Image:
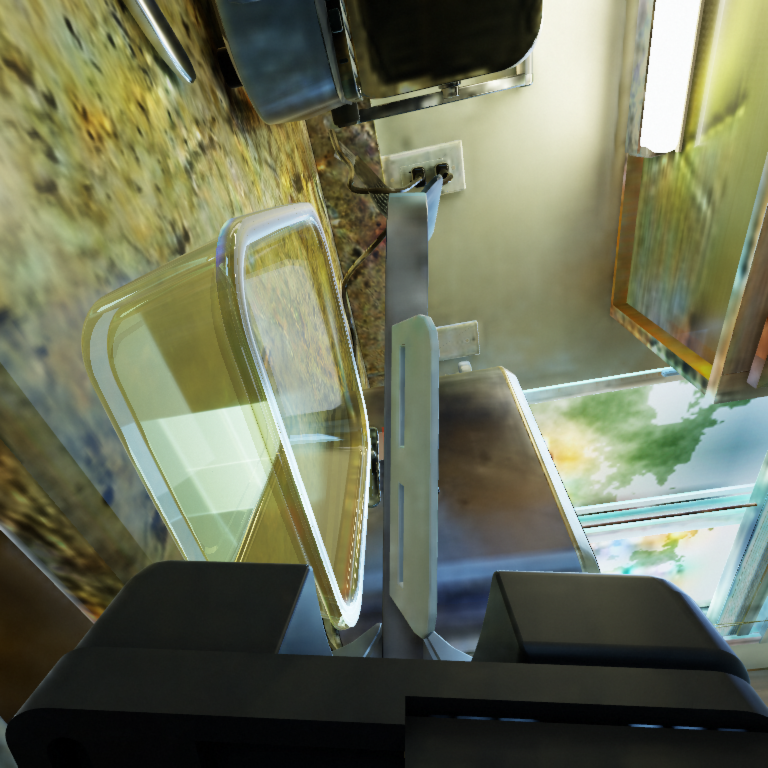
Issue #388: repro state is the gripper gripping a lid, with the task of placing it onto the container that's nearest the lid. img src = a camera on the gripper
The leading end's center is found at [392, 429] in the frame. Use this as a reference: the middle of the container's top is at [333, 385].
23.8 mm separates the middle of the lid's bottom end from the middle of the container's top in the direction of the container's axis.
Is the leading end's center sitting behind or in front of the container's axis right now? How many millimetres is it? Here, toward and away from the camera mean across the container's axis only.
Unclear from this view: probably between 1.0 mm in front and 9.0 mm behind. I'd look again from closer, or from another side.
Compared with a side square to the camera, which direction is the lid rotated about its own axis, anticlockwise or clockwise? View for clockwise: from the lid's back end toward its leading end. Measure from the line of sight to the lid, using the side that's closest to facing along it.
anticlockwise
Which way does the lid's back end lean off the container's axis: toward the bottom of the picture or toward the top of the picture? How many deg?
10° down
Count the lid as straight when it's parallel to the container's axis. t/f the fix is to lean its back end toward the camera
true
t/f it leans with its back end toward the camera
false
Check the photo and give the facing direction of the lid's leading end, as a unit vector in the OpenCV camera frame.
[-1.00, -0.01, 0.05]
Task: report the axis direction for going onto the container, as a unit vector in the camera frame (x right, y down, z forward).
[-0.98, 0.16, 0.09]
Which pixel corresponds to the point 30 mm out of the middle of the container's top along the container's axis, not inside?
[395, 374]
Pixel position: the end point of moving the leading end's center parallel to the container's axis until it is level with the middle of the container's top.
[344, 436]
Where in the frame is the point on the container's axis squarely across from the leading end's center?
[382, 376]
